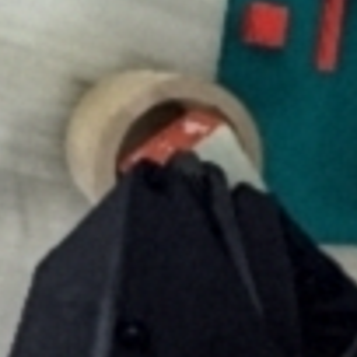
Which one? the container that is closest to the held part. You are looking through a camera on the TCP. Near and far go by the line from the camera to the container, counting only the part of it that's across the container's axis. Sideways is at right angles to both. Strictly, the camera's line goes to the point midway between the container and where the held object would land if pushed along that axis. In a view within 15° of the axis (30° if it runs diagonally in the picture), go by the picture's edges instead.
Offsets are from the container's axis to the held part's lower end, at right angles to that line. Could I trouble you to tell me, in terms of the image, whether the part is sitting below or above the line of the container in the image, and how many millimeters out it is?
Below, 2.9 mm
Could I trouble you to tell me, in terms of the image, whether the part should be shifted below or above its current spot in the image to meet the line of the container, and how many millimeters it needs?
Above, 2.9 mm
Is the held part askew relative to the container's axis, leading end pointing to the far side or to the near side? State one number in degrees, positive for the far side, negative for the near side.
0
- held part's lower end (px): x=179, y=174
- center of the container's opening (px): x=183, y=166
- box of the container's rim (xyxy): [116, 98, 245, 233]
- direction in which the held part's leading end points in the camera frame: [-0.37, -0.08, 0.93]
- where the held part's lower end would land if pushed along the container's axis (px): x=177, y=173
